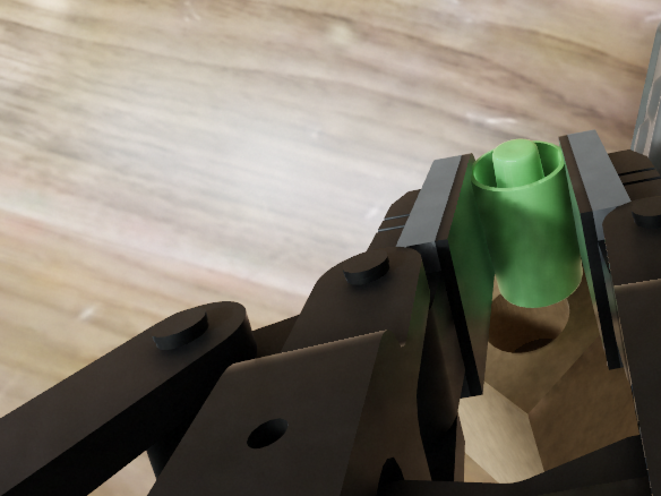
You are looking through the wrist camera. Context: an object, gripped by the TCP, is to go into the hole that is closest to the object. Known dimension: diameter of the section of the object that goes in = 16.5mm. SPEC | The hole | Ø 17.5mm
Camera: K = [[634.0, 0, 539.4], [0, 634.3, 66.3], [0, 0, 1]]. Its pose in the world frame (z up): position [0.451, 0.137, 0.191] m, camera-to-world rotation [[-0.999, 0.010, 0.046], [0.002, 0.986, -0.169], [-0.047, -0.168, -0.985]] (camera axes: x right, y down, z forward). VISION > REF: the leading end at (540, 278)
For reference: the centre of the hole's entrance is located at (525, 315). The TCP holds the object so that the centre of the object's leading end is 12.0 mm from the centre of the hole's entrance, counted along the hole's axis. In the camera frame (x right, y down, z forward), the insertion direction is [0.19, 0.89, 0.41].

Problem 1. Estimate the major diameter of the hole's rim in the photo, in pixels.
90
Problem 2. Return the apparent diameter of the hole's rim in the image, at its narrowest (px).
67
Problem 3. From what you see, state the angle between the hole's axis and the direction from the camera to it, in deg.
45
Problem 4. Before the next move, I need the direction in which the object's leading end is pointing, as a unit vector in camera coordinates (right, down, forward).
[0.17, 0.92, 0.34]
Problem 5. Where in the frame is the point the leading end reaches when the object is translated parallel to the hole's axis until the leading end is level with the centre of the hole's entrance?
(552, 325)
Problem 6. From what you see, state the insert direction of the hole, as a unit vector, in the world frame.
[-0.16, 0.81, -0.56]
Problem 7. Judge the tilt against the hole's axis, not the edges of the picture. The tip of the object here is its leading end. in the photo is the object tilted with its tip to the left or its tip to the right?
left
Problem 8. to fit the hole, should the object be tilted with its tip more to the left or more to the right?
right
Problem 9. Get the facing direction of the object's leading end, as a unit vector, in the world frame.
[-0.14, 0.85, -0.50]
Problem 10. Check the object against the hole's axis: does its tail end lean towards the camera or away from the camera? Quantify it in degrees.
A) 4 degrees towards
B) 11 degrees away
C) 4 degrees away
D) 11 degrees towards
C
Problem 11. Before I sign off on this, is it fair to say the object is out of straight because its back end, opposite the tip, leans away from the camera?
Yes
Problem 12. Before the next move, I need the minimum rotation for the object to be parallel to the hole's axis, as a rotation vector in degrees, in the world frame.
[-4, 0, 1]
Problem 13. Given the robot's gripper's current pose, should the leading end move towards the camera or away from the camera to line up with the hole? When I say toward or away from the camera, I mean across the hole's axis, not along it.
Away
